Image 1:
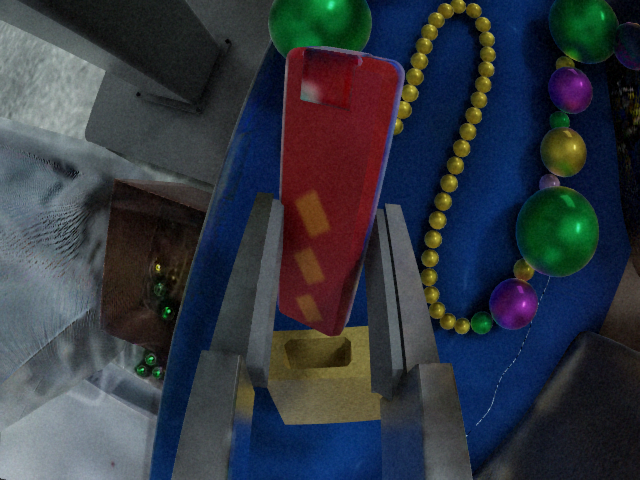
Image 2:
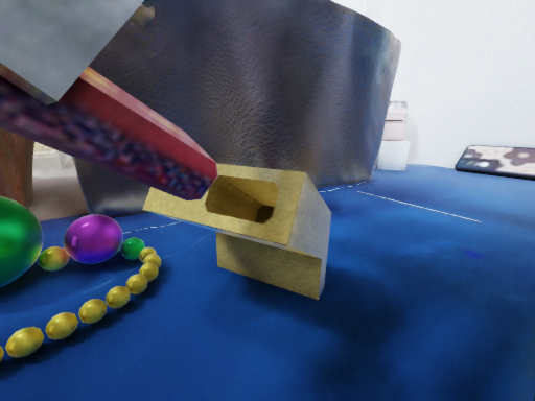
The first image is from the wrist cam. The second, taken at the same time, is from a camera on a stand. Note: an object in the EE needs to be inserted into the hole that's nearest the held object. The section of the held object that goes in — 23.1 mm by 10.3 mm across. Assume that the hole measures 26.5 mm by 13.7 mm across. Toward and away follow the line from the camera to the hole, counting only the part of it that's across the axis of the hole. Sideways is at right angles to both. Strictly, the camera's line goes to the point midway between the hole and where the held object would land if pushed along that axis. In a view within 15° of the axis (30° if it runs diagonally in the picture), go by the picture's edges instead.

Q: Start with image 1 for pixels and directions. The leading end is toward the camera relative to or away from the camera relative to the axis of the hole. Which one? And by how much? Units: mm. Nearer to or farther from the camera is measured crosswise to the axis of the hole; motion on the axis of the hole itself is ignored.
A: toward, 1 mm
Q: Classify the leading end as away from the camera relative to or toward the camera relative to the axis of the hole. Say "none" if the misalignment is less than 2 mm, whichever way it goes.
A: none
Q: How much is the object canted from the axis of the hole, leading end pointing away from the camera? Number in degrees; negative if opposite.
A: 1
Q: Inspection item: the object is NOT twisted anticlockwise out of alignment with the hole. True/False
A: True
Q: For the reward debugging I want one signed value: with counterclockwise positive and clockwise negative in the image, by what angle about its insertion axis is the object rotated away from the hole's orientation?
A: -29°
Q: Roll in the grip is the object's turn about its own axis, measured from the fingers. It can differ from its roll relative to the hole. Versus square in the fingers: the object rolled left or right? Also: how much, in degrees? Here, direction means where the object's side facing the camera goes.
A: left, 27°
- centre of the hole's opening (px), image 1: (317, 352)
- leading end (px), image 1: (312, 317)
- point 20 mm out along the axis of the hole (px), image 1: (313, 322)
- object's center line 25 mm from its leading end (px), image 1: (319, 262)
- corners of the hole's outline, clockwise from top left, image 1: (284, 339), (350, 336), (353, 365), (282, 369)
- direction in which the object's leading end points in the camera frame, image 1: [-0.10, 0.77, 0.63]
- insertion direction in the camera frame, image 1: [0.07, 0.77, 0.63]
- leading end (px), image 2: (193, 166)
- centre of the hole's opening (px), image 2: (239, 197)
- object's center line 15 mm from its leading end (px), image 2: (133, 134)
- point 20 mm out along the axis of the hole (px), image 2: (201, 174)
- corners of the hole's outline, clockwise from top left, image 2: (213, 174), (280, 182), (269, 225), (202, 210)
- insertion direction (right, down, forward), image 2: [0.39, 0.28, 0.88]
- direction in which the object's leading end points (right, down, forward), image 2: [0.52, 0.31, 0.79]
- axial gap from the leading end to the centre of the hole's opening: 24 mm
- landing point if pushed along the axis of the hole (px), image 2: (240, 195)
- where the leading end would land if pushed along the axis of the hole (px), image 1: (317, 354)
